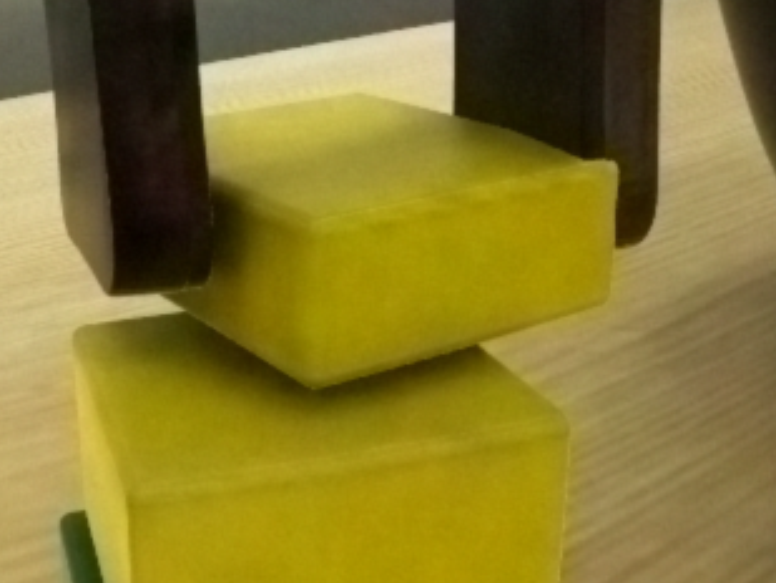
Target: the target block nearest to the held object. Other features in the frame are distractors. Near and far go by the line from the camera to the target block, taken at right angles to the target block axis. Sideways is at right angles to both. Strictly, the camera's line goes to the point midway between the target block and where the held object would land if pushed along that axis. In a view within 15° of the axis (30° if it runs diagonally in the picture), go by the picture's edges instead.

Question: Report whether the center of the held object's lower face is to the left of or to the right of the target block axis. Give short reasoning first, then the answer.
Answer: Leading end at [343, 284], target block at [291, 363]
Gap along the axis ≈ 1.9 mm
Pushed straight on, it lands at [343, 308]
Its miss has a component of 53.7 px to the right
Scale that way ≈ 13.45 px/mm
Offset = 53.7 / 13.45 = 4.0 mm
=> Right

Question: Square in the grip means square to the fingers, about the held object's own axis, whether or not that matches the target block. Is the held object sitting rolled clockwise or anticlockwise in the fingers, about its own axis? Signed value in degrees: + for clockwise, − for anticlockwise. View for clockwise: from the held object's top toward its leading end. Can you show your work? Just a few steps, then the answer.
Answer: Across its leading end, its midline runs from [186, 319] to [476, 252]
Square in the fingers, that would run from [168, 303] to [501, 264]
So it's rolled about 15° anticlockwise
=> -15

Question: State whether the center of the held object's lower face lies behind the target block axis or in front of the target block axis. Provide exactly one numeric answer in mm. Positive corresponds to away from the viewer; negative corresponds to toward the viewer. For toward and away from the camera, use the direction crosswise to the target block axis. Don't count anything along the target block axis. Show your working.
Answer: Leading end at [343, 284], target block at [291, 363]
Gap along the axis ≈ 1.9 mm
Pushed straight on, it lands at [343, 308]
Its miss has a component of 52.0 px away from the viewer
Scale that way ≈ 4.45 px/mm
Offset = 52.0 / 4.45 = 11.7 mm
=> 11.7

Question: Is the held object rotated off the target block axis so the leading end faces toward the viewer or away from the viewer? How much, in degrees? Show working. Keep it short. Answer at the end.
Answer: If it were straight, the held object would be seen about 73° from end-on
It's seen about 71° from end-on
Its top leans 73 - 71 = 2° toward the viewer, so its leading end points away from the viewer
=> 2° away

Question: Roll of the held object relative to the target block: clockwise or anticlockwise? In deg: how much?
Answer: 17° anticlockwise

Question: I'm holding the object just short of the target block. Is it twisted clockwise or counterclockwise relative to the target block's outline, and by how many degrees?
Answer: Counterclockwise, 17 degrees.

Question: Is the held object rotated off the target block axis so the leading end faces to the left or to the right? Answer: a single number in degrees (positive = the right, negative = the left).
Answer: -3
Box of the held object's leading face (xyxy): [93, 208, 616, 398]
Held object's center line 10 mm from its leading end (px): [343, 155]
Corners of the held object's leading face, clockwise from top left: [93, 261], [363, 208], [616, 307], [309, 398]
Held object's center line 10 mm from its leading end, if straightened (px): [335, 154]
